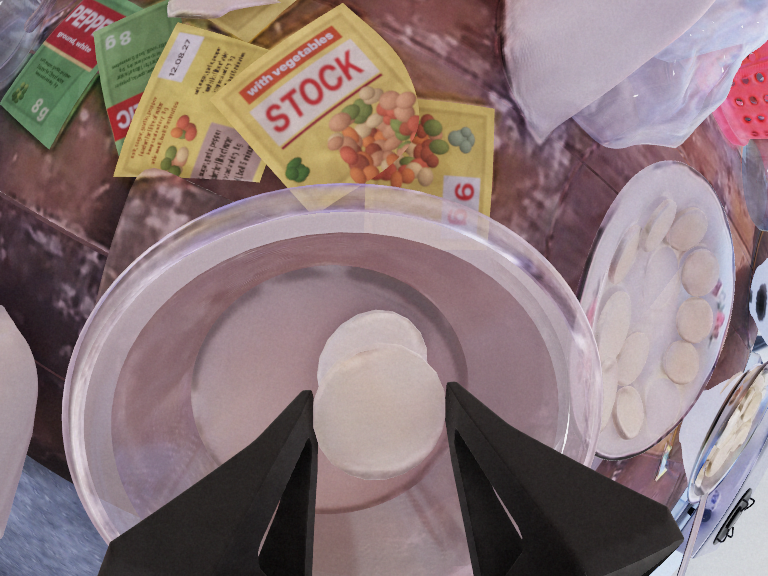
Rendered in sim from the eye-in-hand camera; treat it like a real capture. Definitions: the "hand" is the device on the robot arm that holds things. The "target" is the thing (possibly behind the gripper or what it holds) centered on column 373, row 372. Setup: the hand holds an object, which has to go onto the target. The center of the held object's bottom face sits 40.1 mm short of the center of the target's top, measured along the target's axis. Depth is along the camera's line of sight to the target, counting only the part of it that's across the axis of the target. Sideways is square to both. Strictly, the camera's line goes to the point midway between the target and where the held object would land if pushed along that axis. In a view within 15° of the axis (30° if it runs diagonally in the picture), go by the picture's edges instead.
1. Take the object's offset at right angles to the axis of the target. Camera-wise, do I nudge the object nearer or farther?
farther
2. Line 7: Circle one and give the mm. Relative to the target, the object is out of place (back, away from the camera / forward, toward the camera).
Forward, toward the camera, 5 mm
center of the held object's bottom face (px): (380, 413)
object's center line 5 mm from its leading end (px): (383, 420)
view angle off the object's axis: 31 degrees
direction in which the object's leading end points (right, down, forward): [-0.22, -0.15, 0.96]
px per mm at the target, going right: 2.4
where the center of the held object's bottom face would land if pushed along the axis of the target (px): (359, 366)
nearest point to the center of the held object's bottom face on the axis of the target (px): (398, 419)
